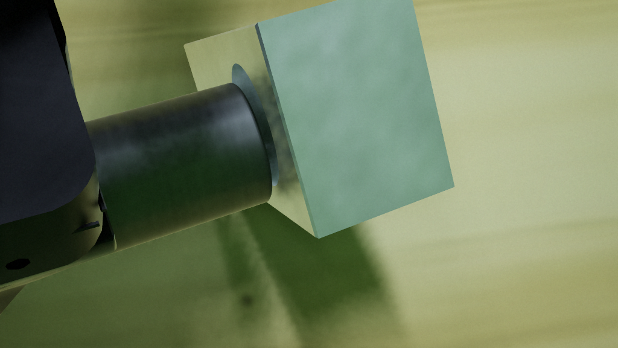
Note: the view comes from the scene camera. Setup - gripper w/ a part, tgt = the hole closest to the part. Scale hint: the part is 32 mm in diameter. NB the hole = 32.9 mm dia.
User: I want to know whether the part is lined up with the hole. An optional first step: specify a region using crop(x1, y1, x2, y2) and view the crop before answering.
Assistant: crop(30, 10, 330, 310)
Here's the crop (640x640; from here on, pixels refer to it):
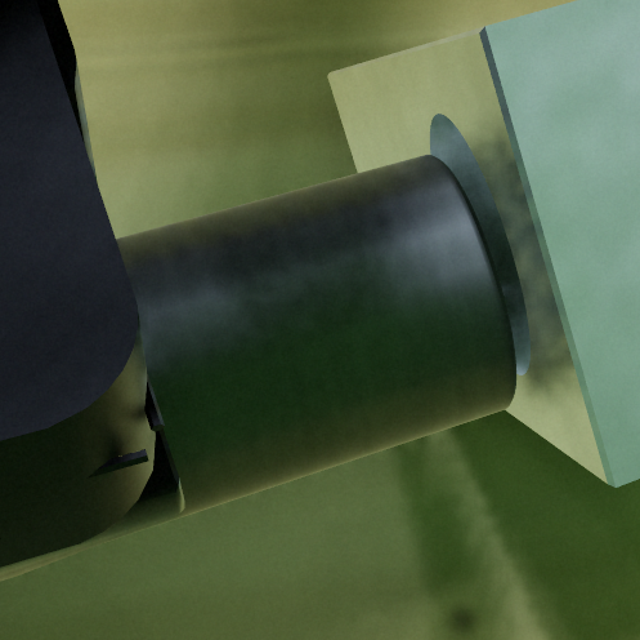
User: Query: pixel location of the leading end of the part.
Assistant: (468, 282)
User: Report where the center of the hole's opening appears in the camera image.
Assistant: (478, 246)
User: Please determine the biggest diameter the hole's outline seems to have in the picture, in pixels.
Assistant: 274
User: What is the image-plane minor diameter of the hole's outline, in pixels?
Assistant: 55
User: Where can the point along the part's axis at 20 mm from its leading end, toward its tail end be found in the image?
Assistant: (307, 330)
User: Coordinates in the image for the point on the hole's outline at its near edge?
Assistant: (506, 235)
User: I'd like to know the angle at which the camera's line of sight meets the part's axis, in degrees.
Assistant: 77
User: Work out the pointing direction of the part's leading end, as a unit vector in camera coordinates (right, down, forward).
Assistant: [0.91, -0.30, 0.29]
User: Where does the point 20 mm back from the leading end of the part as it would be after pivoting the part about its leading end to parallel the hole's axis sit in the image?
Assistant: (308, 335)
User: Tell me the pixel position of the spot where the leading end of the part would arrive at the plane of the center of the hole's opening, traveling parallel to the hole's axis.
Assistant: (487, 276)
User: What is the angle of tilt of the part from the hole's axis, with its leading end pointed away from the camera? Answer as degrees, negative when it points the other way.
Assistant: 2
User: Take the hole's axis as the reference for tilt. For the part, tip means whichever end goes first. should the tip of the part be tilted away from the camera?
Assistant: no
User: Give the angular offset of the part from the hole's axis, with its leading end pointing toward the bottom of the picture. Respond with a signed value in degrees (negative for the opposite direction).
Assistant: 1
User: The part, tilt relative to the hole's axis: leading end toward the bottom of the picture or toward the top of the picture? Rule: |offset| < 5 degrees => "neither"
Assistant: neither
